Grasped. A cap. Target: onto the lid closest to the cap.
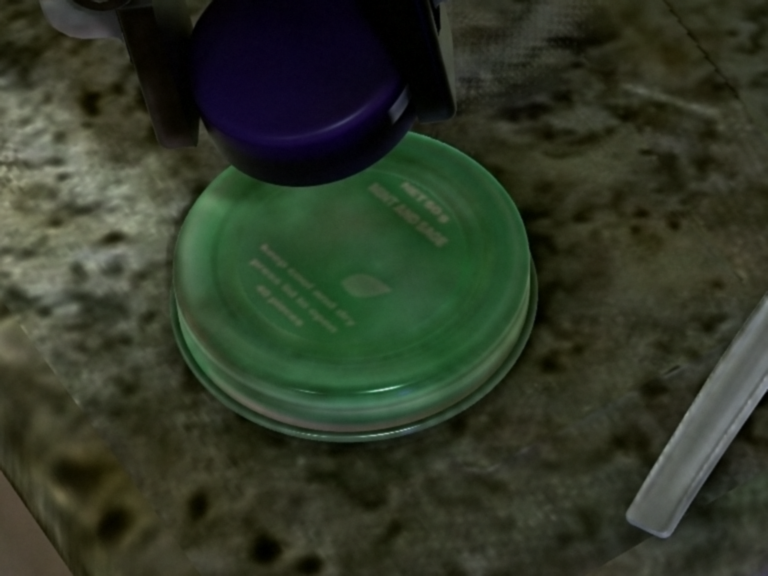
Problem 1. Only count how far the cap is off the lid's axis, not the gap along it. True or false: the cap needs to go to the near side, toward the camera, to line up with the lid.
False

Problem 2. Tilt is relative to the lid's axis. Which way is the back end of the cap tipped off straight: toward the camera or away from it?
The back end is tipped toward the camera.

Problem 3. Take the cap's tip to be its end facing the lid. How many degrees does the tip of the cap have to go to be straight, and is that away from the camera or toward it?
8°, toward the camera

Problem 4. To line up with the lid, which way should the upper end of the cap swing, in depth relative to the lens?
Away from the lens

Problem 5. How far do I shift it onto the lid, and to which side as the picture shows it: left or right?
4 mm to the right

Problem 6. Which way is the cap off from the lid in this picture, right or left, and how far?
Left, 4 mm

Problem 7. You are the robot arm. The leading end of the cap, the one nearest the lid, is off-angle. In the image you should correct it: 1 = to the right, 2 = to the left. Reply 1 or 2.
2

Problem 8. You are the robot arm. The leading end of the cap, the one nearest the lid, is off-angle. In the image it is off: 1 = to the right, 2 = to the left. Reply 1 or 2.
1

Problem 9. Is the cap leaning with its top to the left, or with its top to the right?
Top to the left
